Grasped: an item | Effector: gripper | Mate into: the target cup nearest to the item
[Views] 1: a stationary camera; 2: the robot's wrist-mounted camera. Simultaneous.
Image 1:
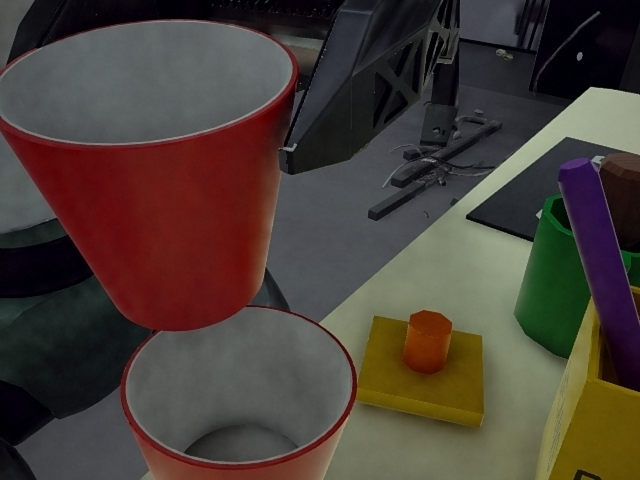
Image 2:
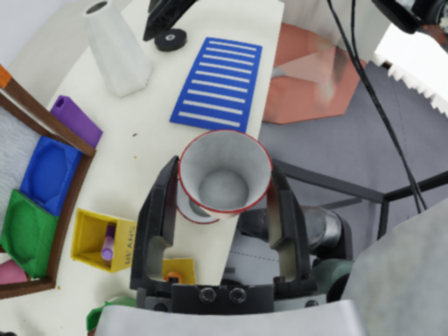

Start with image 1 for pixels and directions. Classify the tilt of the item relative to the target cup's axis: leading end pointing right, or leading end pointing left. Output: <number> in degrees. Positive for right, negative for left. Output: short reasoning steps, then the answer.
Leading end at [189, 275]
50 mm back along its center line: [148, 71]
If it were straight, that would be at [177, 56]
The difference has a component of 26.7 px left
At about 5.57 px/mm, that's 26.7 / 5.57 = 4.8 mm
Its upper end leans asin(4.8 / 50) = 6° that way, so its leading end points right
Final answer: 6
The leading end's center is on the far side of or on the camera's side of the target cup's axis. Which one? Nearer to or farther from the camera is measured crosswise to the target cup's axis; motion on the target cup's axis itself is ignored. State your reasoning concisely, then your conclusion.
Leading end at [189, 275], target cup at [241, 372]
Gap along the axis ≈ 18.5 mm
Pushed straight in, it lands at [192, 337]
Its miss has a component of 37.7 px away from the camera
Scale that way ≈ 2.75 px/mm
Offset = 37.7 / 2.75 = 13.7 mm
Final answer: far side
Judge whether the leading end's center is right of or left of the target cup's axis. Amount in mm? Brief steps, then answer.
Leading end at [189, 275], target cup at [241, 372]
Gap along the axis ≈ 18.5 mm
Pushed straight in, it lands at [192, 337]
Its miss has a component of 48.5 px left
Scale that way ≈ 4.22 px/mm
Offset = 48.5 / 4.22 = 11.5 mm
Final answer: 11.5 mm left
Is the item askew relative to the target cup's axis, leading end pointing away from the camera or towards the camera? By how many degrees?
9° away
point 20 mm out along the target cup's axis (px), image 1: [241, 302]
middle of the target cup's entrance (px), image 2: [203, 193]
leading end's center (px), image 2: [223, 197]
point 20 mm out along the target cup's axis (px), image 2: [202, 188]
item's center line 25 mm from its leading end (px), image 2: [224, 184]
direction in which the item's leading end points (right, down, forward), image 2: [-0.03, 0.48, 0.88]
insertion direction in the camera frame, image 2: [-0.03, 0.30, 0.95]
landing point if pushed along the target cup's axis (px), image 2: [222, 201]
